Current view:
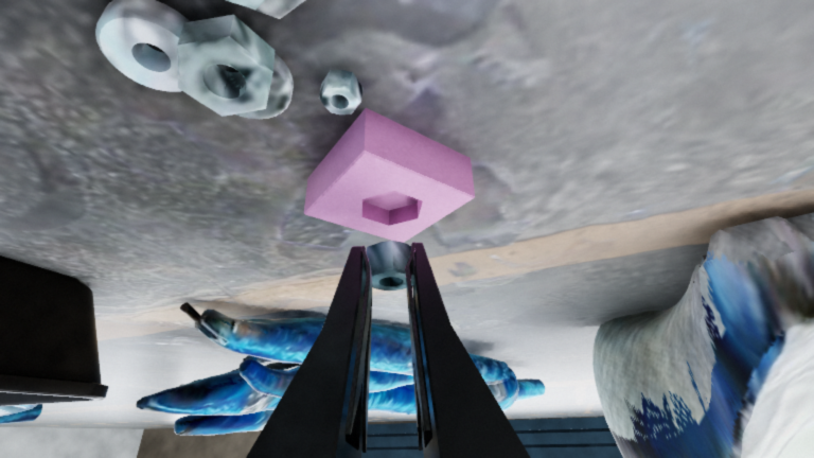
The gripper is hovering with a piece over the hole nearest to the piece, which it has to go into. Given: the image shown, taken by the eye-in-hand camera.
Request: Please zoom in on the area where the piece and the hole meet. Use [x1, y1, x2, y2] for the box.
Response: [300, 140, 470, 310]
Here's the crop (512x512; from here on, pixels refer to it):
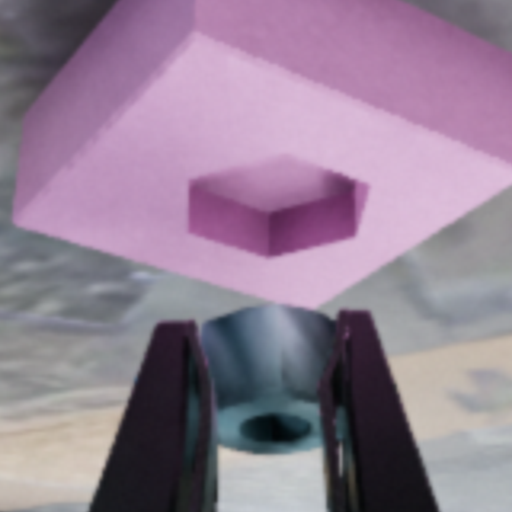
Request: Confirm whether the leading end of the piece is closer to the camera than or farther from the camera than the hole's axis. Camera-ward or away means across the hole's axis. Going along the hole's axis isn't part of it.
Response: farther
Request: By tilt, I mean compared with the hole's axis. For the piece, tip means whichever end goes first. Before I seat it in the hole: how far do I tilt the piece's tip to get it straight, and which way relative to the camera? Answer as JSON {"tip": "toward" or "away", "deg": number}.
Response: {"tip": "toward", "deg": 3}
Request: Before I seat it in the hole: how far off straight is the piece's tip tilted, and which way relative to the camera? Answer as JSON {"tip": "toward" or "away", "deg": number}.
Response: {"tip": "away", "deg": 3}
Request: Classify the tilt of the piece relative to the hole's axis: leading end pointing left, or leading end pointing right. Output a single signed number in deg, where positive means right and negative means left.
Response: -1
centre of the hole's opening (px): x=276, y=209
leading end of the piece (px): x=273, y=336
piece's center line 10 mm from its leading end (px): x=275, y=420
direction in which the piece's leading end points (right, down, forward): [-0.04, -0.86, 0.51]
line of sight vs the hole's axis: 59 degrees
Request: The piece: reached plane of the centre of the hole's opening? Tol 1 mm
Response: no
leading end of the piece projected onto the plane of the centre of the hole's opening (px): x=273, y=223
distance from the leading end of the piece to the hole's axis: 3.2 mm
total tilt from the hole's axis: 3 degrees
